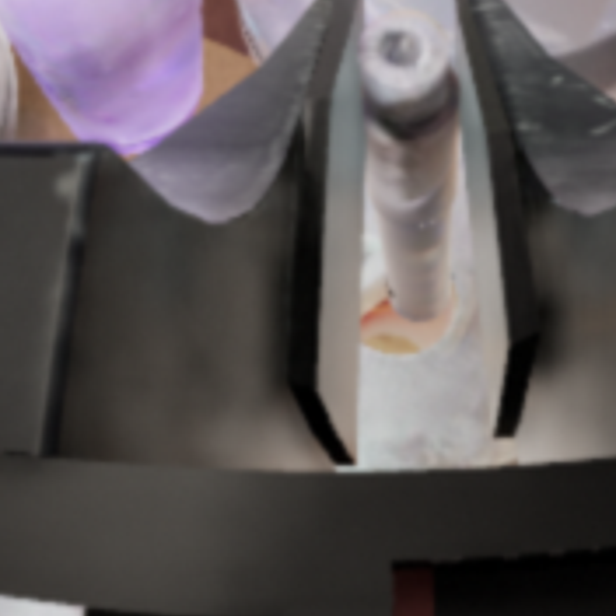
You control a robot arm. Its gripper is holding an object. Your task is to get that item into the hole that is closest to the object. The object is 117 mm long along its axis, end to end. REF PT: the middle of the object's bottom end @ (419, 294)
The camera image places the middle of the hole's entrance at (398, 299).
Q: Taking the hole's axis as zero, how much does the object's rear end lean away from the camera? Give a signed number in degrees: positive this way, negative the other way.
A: -1
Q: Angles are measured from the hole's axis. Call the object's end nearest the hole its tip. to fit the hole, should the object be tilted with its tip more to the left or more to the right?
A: left
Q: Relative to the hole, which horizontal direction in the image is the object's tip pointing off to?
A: Right
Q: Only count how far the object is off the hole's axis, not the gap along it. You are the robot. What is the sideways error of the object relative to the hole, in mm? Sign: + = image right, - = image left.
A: +5 mm
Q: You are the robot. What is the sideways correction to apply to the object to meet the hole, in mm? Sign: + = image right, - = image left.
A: -5 mm
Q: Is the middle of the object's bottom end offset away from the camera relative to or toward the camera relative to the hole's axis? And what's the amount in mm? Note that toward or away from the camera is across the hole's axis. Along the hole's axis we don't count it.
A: 1 mm away
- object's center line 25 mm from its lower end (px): (417, 262)
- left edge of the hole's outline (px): (340, 288)
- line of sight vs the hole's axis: 16°
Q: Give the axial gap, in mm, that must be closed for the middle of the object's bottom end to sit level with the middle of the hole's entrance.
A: Hard to tell from this far: roughly 0 to 20 mm. A closer look would help.
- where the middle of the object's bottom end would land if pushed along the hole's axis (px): (418, 298)
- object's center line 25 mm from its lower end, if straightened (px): (427, 260)
